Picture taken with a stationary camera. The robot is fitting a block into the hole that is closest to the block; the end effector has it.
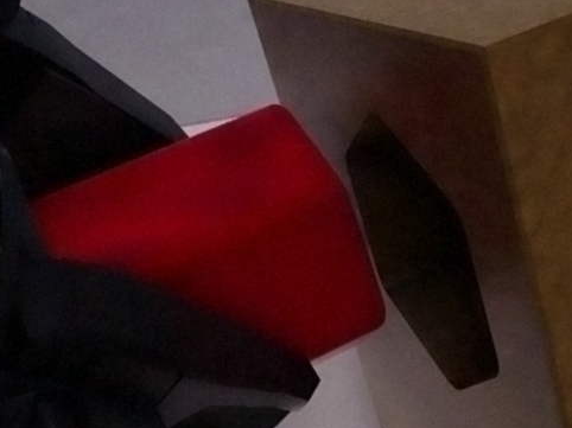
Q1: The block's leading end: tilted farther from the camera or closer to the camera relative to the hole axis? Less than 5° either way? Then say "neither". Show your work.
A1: Leading end at (328, 223)
20 mm back along its center line: (214, 273)
If it were straight, that would be at (213, 270)
The difference has a component of 0.3 px farther from the camera
At about 0.88 px/mm, that's 0.3 / 0.88 = 0.3 mm
Its back end leans asin(0.3 / 20) = 1° that way, so its leading end points closer to the camera
So: neither

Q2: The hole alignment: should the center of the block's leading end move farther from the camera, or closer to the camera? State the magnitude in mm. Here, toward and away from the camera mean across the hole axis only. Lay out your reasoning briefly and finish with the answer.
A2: Leading end at (328, 223), hole at (415, 256)
Gap along the axis ≈ 6.5 mm
Pushed straight in, it lands at (363, 208)
Its miss has a component of 28.7 px farther from the camera
Scale that way ≈ 1.9 px/mm
Offset = 28.7 / 1.9 = 15.1 mm
So: 15.1 mm closer

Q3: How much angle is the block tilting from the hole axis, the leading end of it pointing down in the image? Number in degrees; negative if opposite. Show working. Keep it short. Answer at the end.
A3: Leading end at (328, 223)
20 mm back along its center line: (214, 273)
If it were straight, that would be at (213, 270)
The difference has a component of 2.6 px down in the image
At about 6.39 px/mm, that's 2.6 / 6.39 = 0.4 mm
Its back end leans asin(0.4 / 20) = 1° that way, so its leading end points up in the image
So: -1
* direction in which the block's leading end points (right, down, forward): [0.88, -0.40, 0.26]
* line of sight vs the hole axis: 72°
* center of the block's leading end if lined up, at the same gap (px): (377, 273)
